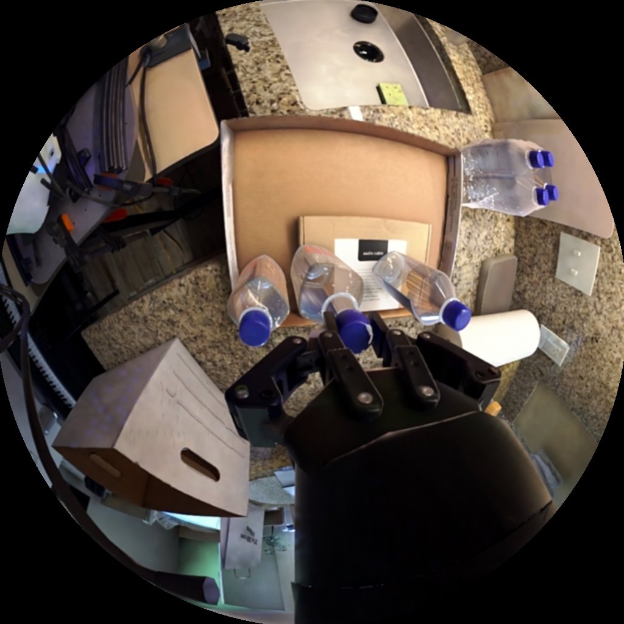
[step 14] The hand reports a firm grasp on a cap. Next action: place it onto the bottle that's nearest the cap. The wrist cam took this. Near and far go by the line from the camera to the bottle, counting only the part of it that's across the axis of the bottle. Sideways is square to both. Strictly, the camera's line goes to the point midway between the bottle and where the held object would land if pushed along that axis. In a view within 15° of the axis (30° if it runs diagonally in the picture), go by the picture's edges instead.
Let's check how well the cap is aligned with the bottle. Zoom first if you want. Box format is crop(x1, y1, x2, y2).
crop(300, 290, 400, 390)
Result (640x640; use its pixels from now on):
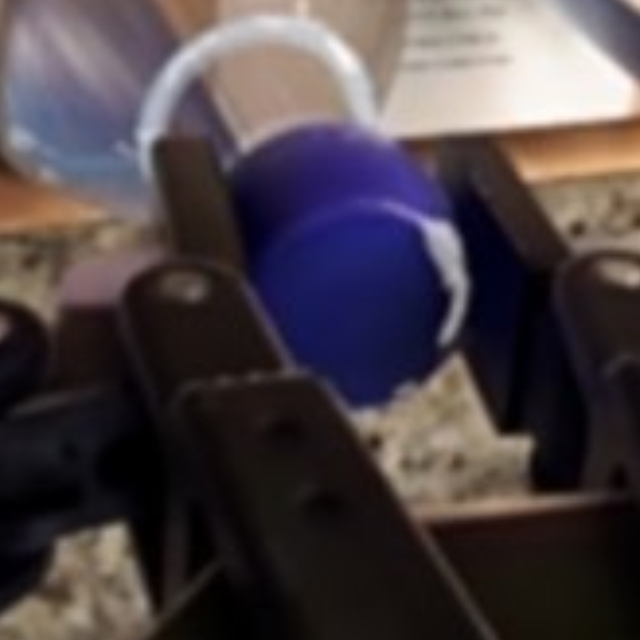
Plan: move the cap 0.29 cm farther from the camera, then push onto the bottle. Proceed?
No. That move goes the wrong way. Swing the cap's tail end 3.4° right and 7.6° farther from the camera, pivoting on its leading end. Move the cap 0.29 cm closer to the camera. Then slide it straight on.
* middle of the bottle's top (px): x=297, y=195
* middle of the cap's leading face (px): x=319, y=229
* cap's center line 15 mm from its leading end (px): x=344, y=286
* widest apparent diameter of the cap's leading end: 238 px
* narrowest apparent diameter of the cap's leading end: 209 px
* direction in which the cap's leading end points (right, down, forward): [-0.04, -0.38, 0.93]
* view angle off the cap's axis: 28.5°
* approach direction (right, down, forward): [-0.16, -0.45, 0.88]
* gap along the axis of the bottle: 0.45 cm
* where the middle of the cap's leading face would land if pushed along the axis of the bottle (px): x=308, y=211
